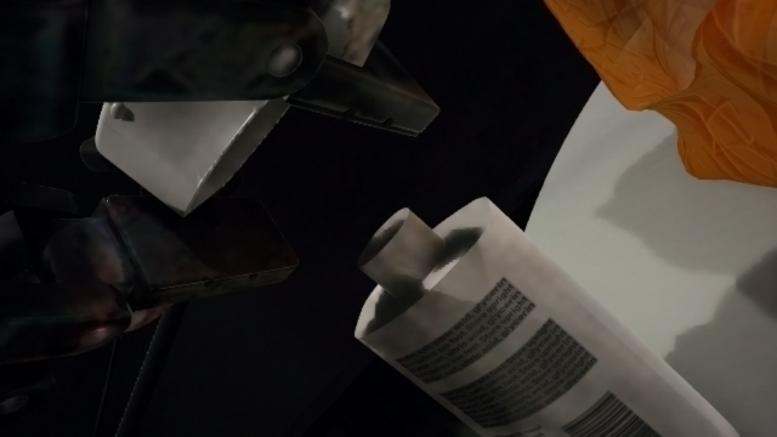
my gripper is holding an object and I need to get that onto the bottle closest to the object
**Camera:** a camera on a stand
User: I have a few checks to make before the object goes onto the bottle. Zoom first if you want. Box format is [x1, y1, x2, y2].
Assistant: [60, 10, 410, 360]
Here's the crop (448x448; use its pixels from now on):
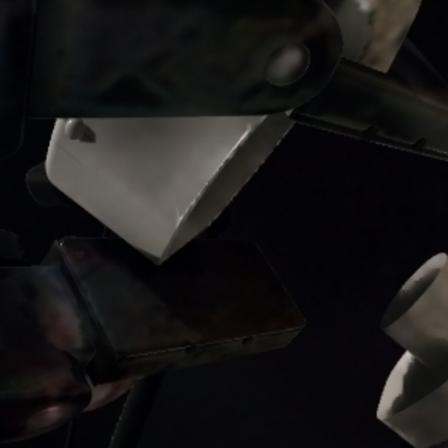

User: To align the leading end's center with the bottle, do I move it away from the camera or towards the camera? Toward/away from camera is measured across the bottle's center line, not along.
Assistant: Away

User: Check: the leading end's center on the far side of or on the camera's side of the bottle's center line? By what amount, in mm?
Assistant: Camera's side, 9.6 mm

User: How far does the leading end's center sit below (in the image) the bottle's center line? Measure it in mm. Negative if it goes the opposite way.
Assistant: 0.6

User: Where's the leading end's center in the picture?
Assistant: (252, 158)

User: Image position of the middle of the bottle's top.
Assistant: (411, 290)

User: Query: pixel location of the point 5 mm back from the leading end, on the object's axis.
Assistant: (226, 136)

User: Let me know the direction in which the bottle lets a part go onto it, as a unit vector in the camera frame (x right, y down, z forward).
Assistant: [0.74, 0.64, 0.19]

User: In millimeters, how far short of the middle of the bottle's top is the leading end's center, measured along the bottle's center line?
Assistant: 34.9 mm

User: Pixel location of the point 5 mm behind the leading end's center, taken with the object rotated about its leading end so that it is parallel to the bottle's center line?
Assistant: (226, 136)

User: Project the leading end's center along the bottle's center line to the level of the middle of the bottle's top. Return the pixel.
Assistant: (418, 300)

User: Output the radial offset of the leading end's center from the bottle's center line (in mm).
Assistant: 9.6 mm
